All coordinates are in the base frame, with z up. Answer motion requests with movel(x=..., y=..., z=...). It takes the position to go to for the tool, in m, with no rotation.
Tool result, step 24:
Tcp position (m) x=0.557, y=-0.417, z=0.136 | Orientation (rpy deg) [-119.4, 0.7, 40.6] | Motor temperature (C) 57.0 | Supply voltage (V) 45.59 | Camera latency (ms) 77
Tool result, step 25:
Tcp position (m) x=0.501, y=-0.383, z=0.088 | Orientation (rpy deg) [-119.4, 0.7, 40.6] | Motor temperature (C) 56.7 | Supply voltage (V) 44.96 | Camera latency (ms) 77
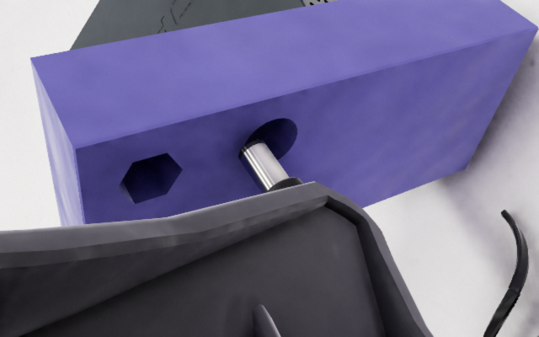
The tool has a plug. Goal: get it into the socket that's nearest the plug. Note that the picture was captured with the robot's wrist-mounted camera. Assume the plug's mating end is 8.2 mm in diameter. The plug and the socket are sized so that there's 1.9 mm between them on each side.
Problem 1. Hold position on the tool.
movel(x=0.501, y=-0.383, z=0.088)
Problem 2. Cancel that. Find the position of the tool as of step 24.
x=0.557, y=-0.417, z=0.136
